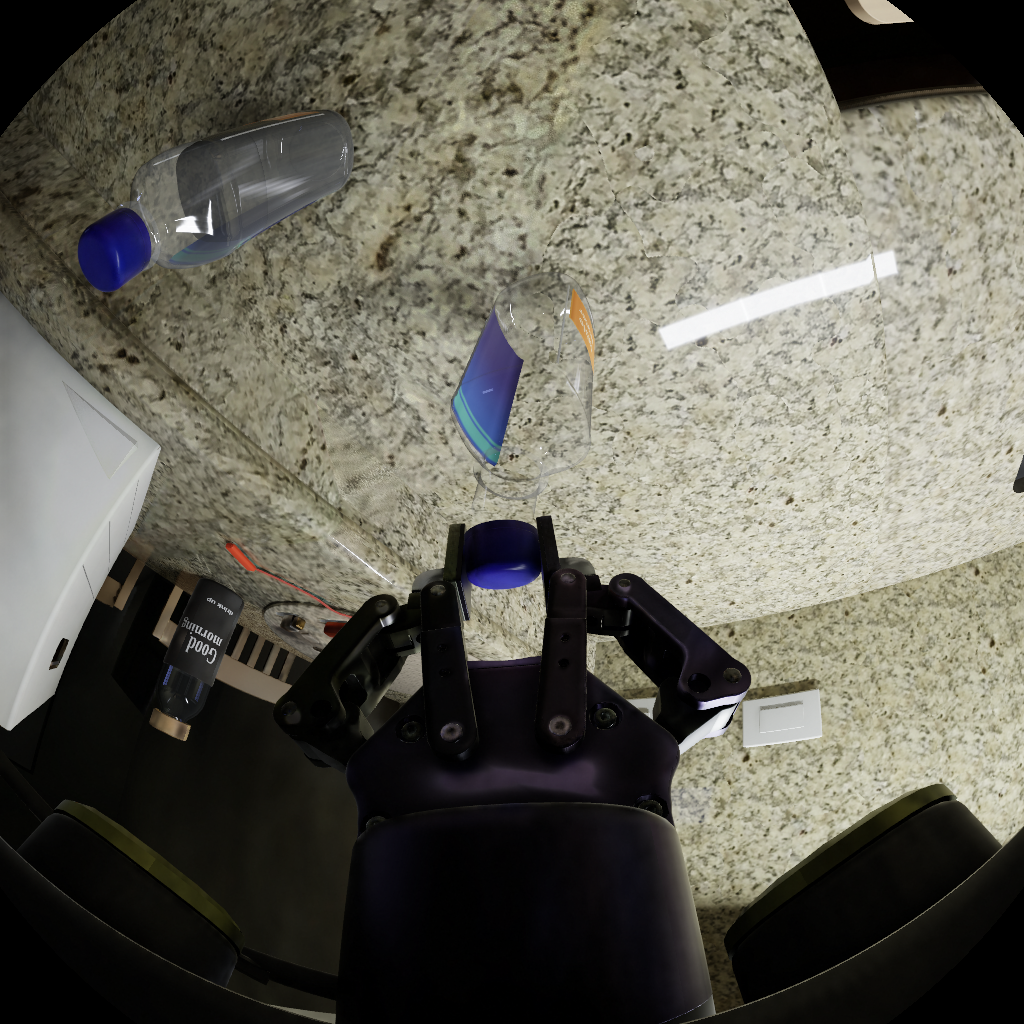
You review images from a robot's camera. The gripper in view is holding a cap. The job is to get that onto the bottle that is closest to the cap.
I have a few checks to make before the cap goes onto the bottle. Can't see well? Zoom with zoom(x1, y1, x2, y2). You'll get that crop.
zoom(400, 410, 600, 610)
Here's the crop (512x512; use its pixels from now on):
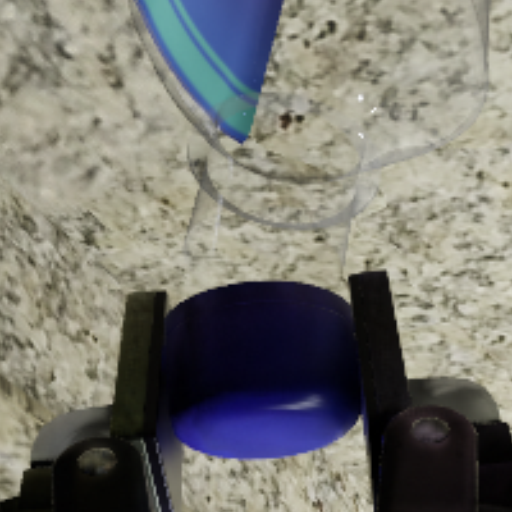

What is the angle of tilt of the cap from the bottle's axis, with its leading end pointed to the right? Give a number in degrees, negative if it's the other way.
-15

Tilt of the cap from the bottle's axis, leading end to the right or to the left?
left

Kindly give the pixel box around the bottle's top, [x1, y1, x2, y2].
[193, 111, 370, 231]

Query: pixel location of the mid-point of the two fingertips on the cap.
(260, 328)

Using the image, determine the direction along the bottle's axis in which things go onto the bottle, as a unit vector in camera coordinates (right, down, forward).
[0.16, -0.79, 0.59]

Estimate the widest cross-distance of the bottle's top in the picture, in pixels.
180

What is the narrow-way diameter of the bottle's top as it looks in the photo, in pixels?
117

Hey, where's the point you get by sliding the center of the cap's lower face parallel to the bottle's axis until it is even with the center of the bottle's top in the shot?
(281, 209)

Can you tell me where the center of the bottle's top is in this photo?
(281, 175)

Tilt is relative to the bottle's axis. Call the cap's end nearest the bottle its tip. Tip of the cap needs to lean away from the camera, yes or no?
Yes

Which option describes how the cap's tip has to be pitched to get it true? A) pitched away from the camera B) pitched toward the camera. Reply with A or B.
A

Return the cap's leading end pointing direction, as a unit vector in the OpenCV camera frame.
[-0.08, -0.88, 0.46]

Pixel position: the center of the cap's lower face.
(257, 321)

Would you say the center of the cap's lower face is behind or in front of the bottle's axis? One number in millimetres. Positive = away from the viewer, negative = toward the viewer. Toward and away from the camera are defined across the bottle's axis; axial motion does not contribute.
8.8

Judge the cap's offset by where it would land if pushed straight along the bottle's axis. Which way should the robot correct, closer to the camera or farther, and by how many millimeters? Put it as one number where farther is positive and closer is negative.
-8.8 mm

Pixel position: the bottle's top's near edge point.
(294, 113)

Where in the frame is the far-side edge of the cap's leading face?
(246, 359)

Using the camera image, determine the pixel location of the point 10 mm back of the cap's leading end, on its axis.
(262, 379)

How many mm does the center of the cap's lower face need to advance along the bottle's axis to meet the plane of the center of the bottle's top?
23.6 mm
